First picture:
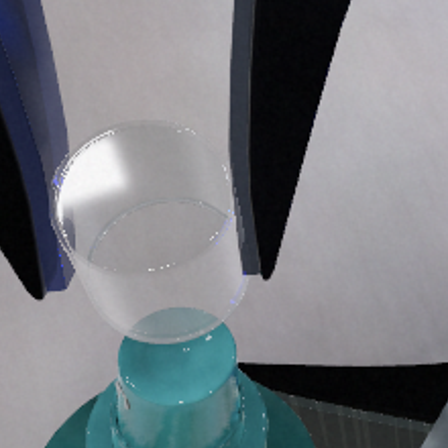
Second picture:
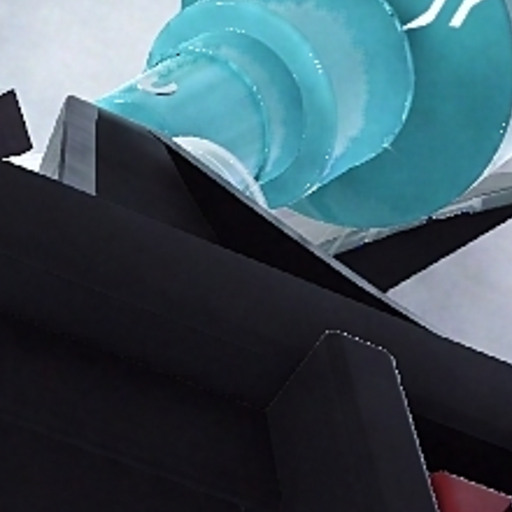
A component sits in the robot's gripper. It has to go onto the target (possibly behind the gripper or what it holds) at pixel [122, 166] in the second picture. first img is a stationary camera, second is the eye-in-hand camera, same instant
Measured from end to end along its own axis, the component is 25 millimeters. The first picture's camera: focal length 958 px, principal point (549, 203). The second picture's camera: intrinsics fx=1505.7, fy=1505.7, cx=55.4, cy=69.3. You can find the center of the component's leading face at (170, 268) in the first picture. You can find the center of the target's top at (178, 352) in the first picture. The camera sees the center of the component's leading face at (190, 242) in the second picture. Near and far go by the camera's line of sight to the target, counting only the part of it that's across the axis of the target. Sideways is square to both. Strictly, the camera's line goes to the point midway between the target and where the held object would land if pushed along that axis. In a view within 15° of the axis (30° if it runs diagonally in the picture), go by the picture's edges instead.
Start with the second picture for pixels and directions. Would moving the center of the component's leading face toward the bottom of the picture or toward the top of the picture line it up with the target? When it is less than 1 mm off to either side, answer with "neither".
Up
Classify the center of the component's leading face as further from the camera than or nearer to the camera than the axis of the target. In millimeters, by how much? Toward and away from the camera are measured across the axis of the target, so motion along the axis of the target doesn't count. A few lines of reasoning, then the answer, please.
The second picture: leading end at (190, 242), target at (122, 166)
The first picture: leading end at (170, 268), target at (178, 352)
Let g be the gap along the axis, d the offset away from the second picture's camera, and s the offset downward in the second picture
s ≈ 9.9 mm
In the second picture it looks -2.2 mm out along the axis: 0.64 g + 0.77 d - 0.04 s = -2.2
In the first picture it looks -1.1 mm across the axis (right is positive): 0.93 d + 0.36 s = -1.1
Solving: g = 3.2 mm, d = -5.0 mm
=> Nearer, 5.0 mm
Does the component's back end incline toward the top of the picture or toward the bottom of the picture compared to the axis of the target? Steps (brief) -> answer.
Leading end at (190, 242)
10 mm back along its center line: (121, 253)
If it were straight, that would be at (133, 279)
The difference has a component of 29.1 px toward the top of the picture
At about 10.93 px/mm, that's 29.1 / 10.93 = 2.7 mm
Its back end leans asin(2.7 / 10) = 16° that way, so its leading end points toward the bottom of the picture
=> Up
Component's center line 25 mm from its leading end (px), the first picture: (143, 193)
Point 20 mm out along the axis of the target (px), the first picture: (178, 266)
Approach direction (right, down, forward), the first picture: [-0.29, 0.61, 0.74]
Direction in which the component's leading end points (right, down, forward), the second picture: [0.70, -0.02, 0.71]
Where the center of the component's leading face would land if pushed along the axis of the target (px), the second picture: (206, 231)
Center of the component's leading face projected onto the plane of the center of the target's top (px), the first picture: (170, 281)
